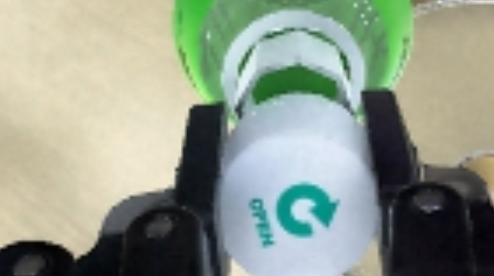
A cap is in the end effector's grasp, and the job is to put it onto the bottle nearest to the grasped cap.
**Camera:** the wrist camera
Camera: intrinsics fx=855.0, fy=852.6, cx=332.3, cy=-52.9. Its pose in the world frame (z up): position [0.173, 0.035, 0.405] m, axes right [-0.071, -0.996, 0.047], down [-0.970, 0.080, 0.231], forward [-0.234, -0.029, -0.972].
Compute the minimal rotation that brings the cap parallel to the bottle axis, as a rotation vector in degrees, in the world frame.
[0, -5, 0]

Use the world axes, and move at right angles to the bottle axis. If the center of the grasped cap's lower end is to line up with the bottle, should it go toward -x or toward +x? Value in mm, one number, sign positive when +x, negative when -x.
7

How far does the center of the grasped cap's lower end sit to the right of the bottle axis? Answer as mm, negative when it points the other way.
0

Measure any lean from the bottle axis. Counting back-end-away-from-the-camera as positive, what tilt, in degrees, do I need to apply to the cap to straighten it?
5 degrees

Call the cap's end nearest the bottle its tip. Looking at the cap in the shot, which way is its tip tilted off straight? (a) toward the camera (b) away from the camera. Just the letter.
b

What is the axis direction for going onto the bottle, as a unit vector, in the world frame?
[0.00, 0.00, -1.00]

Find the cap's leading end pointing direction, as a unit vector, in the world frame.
[-0.08, 0.00, -1.00]

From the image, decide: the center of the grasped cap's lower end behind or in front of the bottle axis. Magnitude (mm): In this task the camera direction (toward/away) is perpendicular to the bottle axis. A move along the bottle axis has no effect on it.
behind, 7 mm

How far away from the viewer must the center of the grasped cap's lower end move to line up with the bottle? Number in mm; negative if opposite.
-7

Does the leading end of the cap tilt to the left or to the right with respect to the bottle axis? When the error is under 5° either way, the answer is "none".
none

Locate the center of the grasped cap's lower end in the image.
(297, 164)

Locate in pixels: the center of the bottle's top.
(295, 113)

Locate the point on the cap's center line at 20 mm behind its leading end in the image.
(297, 209)

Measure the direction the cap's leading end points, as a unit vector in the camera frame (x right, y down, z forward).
[-0.04, -0.15, 0.99]

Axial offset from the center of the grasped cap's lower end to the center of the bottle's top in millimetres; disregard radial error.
9 mm

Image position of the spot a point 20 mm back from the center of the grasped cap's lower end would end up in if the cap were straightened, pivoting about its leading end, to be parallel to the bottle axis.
(298, 218)

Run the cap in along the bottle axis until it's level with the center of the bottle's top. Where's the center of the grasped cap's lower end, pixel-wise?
(297, 143)
